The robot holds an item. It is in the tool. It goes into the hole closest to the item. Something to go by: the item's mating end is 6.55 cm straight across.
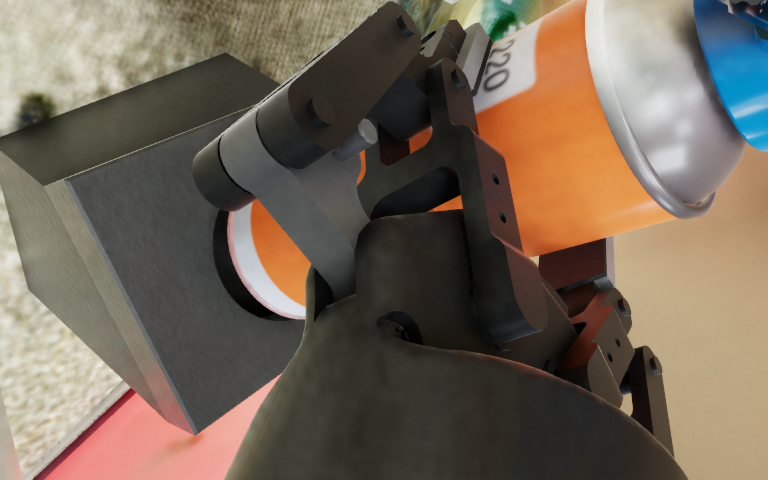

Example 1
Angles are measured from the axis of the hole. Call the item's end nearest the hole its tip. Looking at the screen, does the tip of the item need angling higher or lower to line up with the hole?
Higher
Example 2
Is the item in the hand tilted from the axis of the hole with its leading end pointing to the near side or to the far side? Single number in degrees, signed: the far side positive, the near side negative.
-5
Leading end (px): (294, 243)
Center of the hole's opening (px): (284, 244)
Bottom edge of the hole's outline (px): (287, 320)
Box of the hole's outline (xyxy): [212, 167, 345, 321]
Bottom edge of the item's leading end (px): (307, 319)
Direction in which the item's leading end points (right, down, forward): [-0.69, 0.25, 0.68]
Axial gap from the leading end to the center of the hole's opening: 8 mm
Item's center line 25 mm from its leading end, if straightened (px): (328, 242)
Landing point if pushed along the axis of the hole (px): (284, 243)
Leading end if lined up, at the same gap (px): (294, 243)
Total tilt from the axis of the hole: 14°
